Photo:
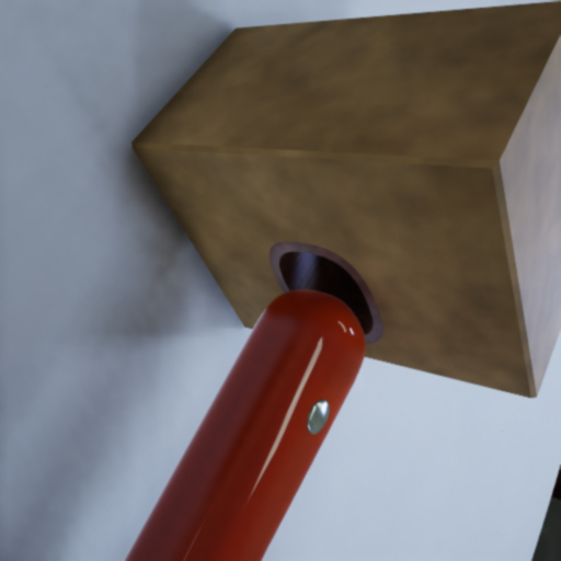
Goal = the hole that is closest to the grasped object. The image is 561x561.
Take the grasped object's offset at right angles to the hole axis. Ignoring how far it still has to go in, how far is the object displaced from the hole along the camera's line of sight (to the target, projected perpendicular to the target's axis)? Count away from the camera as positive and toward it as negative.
-3 mm

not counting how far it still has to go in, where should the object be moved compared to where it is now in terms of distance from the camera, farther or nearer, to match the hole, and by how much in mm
farther, 3 mm

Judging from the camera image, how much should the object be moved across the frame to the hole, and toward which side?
2 mm toward the left

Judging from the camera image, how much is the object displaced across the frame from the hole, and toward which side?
2 mm toward the right

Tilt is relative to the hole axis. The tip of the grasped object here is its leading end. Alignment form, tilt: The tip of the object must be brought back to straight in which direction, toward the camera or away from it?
The tip must be brought back 10° away from the camera.

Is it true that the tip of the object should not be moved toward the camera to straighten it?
Yes

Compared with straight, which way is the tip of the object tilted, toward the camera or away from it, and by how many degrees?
Toward the camera, 10°
